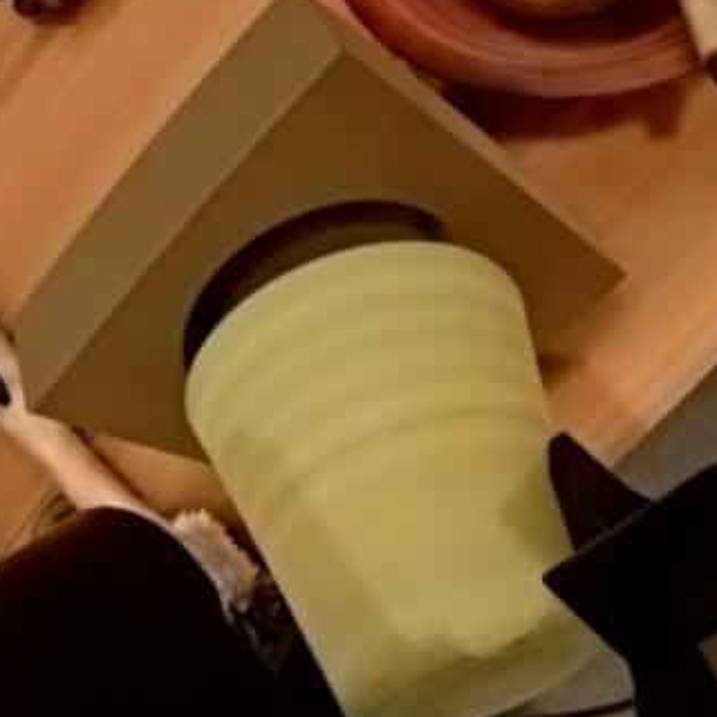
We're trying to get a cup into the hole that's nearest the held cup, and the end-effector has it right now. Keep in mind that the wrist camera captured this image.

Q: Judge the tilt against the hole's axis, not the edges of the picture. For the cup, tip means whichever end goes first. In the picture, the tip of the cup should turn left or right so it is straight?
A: left

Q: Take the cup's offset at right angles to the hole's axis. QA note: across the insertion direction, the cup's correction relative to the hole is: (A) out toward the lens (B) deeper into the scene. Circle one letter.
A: B

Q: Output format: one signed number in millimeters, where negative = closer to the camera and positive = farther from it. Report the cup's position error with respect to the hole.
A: -20.6

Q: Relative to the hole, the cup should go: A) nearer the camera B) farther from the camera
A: B
